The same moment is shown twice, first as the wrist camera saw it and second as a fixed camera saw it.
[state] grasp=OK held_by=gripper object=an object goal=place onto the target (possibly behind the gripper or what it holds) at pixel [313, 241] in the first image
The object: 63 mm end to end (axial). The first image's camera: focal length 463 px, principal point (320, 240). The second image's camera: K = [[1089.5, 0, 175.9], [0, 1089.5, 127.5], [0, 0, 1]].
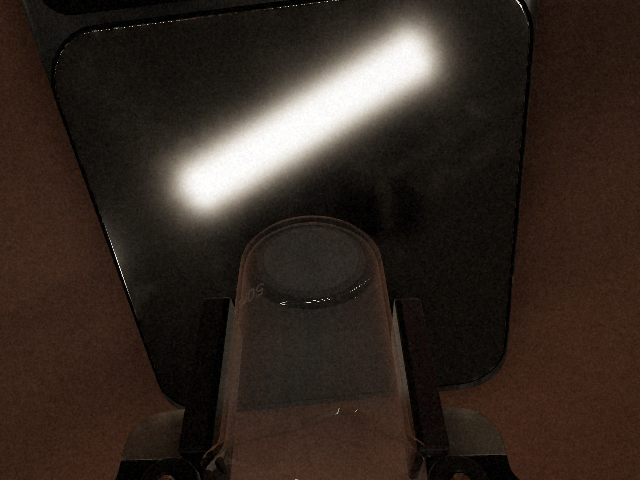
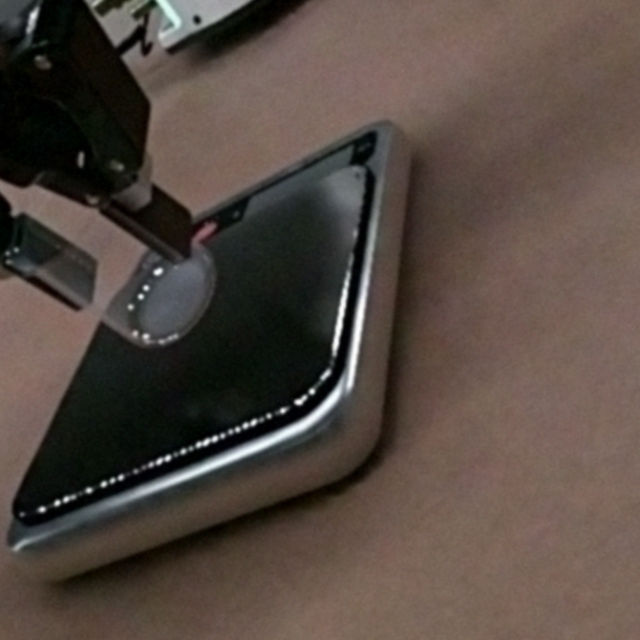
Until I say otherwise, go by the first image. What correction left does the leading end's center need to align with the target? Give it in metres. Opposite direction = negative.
-0.001
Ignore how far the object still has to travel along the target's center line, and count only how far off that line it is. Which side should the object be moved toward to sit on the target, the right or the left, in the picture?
right
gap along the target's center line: 0.014 m
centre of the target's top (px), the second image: (198, 326)
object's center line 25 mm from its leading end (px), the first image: (313, 328)
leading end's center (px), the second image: (175, 299)
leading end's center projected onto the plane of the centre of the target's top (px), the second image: (197, 326)
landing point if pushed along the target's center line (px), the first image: (310, 240)
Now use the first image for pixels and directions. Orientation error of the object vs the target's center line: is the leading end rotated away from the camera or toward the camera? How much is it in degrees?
19° toward
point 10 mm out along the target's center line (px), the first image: (314, 255)
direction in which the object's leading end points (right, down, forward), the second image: [0.66, 0.57, 0.49]
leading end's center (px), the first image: (311, 260)
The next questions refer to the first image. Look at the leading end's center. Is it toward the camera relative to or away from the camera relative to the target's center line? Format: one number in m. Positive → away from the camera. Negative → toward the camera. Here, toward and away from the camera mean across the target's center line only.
0.000
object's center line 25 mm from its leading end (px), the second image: (129, 265)
